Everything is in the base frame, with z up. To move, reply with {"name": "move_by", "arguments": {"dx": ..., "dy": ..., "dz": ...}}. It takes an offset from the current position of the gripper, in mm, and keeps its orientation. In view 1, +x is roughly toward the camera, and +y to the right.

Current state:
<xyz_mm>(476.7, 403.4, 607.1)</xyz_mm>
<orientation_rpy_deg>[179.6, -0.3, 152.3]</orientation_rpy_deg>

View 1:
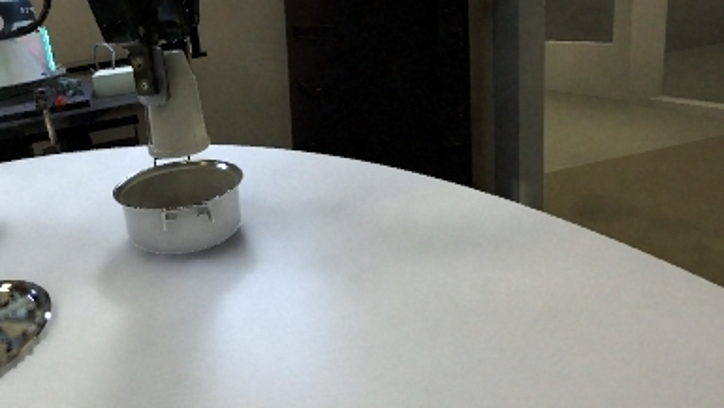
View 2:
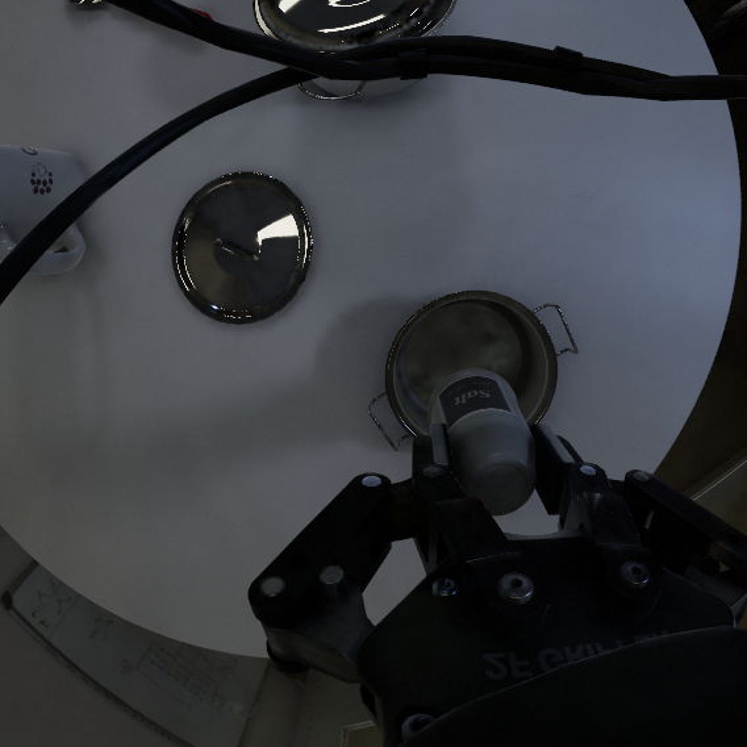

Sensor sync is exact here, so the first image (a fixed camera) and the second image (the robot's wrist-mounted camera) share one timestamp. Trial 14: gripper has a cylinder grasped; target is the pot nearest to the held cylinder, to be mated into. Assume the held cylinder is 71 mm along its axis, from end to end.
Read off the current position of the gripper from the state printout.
(476.7, 403.4, 607.1)
